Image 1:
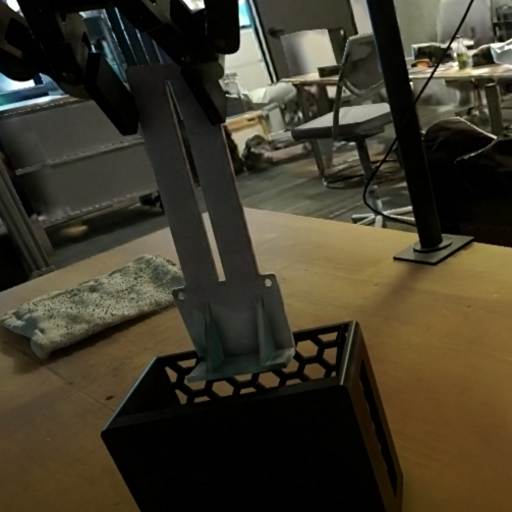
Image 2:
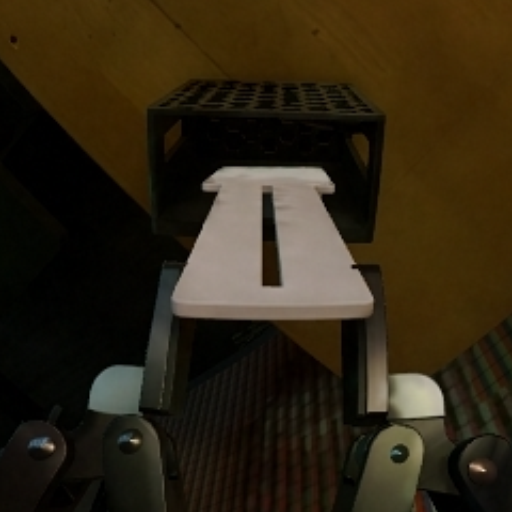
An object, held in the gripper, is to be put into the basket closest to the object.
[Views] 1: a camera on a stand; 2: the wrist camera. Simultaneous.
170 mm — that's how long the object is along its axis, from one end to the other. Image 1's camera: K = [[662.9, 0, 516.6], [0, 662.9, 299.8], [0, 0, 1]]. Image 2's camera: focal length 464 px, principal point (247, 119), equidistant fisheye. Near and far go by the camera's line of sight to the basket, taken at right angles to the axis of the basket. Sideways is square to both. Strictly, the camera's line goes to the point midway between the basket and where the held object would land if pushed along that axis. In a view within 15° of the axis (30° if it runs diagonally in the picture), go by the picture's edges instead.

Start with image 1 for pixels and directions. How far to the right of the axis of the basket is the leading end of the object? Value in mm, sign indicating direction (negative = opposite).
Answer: +1.3
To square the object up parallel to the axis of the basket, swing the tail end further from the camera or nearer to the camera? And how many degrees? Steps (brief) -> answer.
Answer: Leading end at (244, 366)
50 mm back along its center line: (223, 285)
If it were straight, that would be at (215, 290)
The difference has a component of 4.2 px further from the camera
At about 0.6 px/mm, that's 4.2 / 0.6 = 7.0 mm
Its tail end leans asin(7.0 / 50) = 8° that way, so its leading end points nearer to the camera
=> nearer, 8°
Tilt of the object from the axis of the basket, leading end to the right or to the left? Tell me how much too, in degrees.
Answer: left, 6°
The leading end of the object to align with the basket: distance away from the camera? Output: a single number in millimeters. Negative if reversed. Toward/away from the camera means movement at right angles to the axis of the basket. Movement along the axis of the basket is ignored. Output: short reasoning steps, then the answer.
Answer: Image 1: leading end at (244, 366), basket at (241, 366)
Image 2: leading end at (272, 192), basket at (263, 173)
Let g be the gap along the axis, d the offset away from image 1's camera, and s the offset to the right in image 1
s ≈ 1.3 mm
In image 1 it looks -0.6 mm out along the axis: 0.9 g + 0.44 d = -0.6
In image 2 it looks 9.7 mm out along the axis: 0.32 g - 0.83 d - 0.45 s = 9.7
Solving: g = 4.5 mm, d = -10.6 mm
=> +10.6
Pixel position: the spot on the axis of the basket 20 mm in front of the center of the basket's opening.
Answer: (230, 338)
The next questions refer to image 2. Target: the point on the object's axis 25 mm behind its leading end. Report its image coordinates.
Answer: (273, 201)
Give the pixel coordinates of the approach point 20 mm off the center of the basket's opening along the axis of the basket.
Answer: (261, 185)
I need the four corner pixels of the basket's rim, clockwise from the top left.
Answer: (153, 114), (377, 120), (367, 227), (158, 219)
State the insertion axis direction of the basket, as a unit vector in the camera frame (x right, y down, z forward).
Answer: [0.08, -0.21, 0.98]
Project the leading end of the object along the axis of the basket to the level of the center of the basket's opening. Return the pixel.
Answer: (272, 189)
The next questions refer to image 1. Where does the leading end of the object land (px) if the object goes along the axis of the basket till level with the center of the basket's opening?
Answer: (247, 373)
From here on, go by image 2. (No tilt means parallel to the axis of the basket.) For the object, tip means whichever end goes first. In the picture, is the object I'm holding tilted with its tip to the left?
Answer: Yes
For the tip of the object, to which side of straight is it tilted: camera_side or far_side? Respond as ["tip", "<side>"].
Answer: ["tip", "far_side"]
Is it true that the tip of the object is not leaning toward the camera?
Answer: Yes
